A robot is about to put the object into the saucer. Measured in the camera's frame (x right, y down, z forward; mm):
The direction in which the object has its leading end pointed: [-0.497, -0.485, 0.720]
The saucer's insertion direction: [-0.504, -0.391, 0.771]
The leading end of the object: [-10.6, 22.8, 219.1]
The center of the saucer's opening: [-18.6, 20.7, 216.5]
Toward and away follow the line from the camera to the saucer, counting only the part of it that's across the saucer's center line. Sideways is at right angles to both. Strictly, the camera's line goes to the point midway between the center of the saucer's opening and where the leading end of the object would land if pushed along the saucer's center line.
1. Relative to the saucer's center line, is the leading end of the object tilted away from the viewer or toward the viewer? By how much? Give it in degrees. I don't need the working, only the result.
5° toward
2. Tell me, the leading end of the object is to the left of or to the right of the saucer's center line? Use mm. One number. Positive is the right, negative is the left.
5
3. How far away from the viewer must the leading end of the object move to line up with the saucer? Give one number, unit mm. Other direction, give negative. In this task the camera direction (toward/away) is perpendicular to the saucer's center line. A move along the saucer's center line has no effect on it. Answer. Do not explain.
-7
